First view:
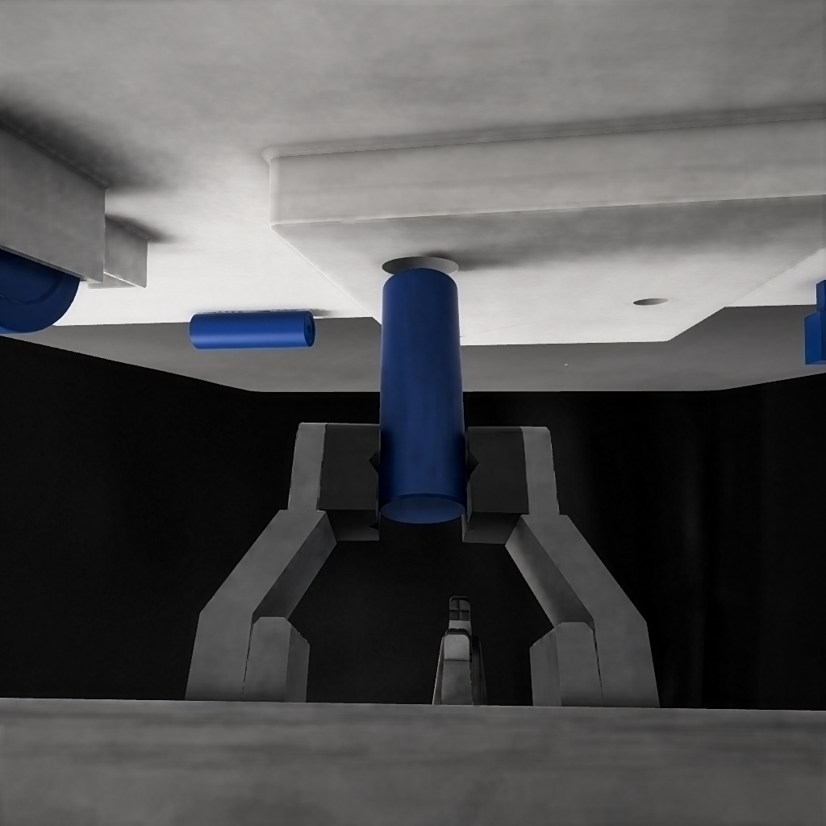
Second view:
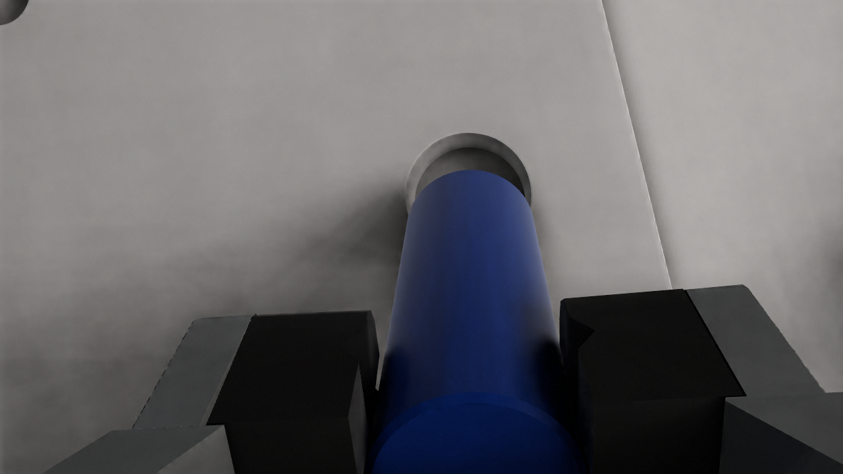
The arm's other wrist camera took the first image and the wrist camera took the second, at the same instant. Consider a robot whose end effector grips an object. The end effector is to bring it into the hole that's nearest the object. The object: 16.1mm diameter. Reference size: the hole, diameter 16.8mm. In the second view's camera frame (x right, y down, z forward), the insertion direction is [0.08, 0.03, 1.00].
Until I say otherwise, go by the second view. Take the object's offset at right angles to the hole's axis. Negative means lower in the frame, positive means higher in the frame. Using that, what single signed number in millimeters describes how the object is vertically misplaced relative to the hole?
-4.8 mm
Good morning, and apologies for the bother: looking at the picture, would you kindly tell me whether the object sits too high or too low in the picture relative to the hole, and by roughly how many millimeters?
Too low, by 4.8 mm
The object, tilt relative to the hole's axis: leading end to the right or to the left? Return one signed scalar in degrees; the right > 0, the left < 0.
-1
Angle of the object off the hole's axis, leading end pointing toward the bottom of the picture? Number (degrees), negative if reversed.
-25
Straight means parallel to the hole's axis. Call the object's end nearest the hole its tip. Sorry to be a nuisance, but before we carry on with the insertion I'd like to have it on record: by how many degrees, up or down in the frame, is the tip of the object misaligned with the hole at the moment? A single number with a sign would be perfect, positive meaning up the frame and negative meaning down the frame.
+25°
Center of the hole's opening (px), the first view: (420, 268)
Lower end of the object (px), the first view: (420, 290)
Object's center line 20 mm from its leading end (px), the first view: (421, 371)
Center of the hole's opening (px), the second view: (467, 195)
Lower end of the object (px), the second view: (470, 228)
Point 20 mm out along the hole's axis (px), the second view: (464, 180)
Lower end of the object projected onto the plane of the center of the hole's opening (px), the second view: (470, 230)
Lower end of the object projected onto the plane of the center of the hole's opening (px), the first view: (420, 262)
